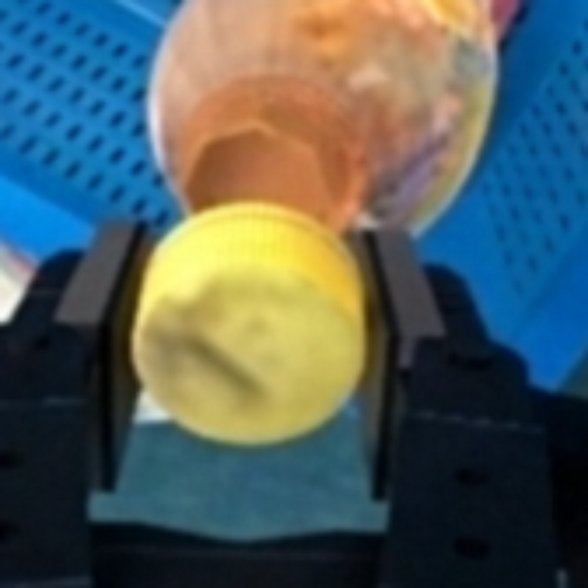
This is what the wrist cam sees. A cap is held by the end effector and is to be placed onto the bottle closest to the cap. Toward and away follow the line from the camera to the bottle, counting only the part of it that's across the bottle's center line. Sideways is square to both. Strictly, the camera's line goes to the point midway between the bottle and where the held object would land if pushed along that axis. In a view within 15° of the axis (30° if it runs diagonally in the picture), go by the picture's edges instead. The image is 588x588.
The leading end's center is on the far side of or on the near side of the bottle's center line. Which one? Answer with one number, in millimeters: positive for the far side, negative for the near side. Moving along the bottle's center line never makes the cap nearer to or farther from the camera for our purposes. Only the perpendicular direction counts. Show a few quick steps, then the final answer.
Leading end at (252, 299), bottle at (252, 197)
Gap along the axis ≈ 21.5 mm
Pushed straight on, it lands at (284, 239)
Its miss has a component of 19.6 px to the far side
Scale that way ≈ 5.85 px/mm
Offset = 19.6 / 5.85 = 3.4 mm
Answer: 3.4
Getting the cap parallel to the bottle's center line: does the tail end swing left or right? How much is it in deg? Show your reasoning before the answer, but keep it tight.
Leading end at (252, 299)
10 mm back along its center line: (251, 341)
If it were straight, that would be at (235, 333)
The difference has a component of 18.2 px right
At about 7.69 px/mm, that's 18.2 / 7.69 = 2.4 mm
Its tail end leans asin(2.4 / 10) = 14° that way, so its leading end points left
Answer: 14° left
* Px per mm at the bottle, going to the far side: 5.9
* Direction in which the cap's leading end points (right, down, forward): [0.00, -0.52, 0.85]
